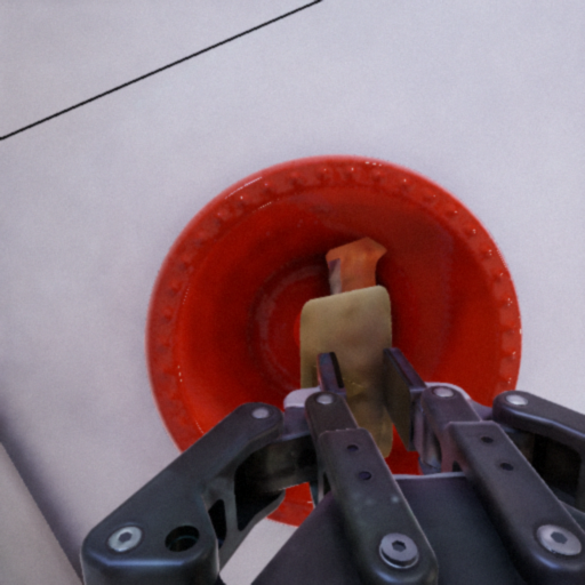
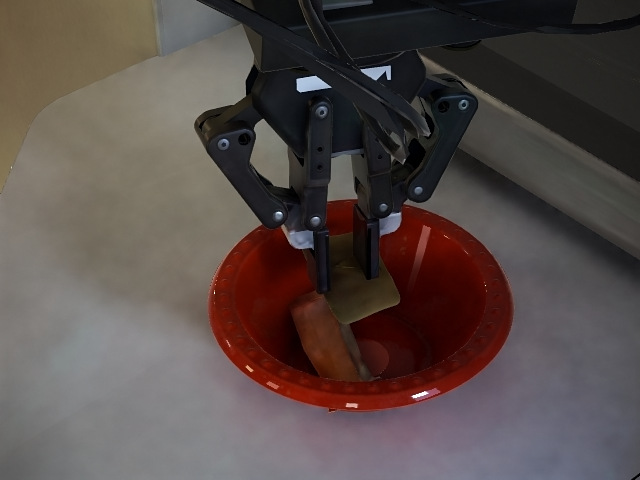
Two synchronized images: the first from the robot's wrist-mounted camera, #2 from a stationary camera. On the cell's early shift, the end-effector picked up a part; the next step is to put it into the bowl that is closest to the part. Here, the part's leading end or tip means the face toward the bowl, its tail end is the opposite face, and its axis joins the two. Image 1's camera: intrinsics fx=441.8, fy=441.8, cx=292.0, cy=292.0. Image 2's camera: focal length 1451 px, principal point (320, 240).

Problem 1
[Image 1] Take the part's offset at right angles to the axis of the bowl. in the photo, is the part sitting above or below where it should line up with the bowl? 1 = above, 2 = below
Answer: 2
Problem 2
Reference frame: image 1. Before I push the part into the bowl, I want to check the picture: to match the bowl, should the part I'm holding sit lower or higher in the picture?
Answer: higher
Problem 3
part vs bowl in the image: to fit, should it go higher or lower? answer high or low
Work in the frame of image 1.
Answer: high
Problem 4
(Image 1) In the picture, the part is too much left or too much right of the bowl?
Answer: Too much right
